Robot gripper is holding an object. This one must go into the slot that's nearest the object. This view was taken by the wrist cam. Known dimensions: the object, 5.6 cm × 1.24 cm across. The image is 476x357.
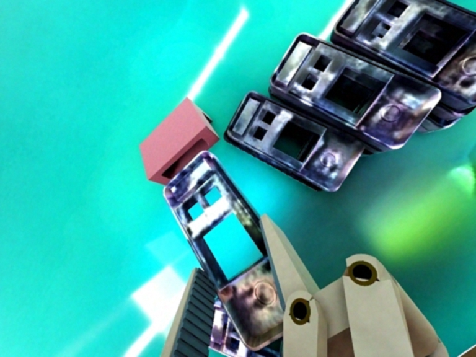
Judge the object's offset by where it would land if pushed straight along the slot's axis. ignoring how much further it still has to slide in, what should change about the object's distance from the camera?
make it farther

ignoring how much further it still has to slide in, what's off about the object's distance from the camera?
it's too close

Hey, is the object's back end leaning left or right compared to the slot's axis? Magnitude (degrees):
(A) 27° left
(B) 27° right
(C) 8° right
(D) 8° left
C

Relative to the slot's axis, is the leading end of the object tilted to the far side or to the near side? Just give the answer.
near side

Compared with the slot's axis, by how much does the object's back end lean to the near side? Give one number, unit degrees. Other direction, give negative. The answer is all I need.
-10

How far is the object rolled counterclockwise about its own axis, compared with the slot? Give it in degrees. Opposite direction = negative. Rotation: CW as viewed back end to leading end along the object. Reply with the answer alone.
0
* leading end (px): (186, 170)
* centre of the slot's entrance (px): (185, 159)
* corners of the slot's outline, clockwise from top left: (160, 175), (201, 137), (209, 144), (170, 179)
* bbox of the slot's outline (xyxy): [160, 137, 209, 179]
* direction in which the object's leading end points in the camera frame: [-0.57, -0.75, 0.32]
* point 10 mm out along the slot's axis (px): (188, 166)
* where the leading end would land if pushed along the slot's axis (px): (179, 153)
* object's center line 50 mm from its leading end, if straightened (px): (207, 219)
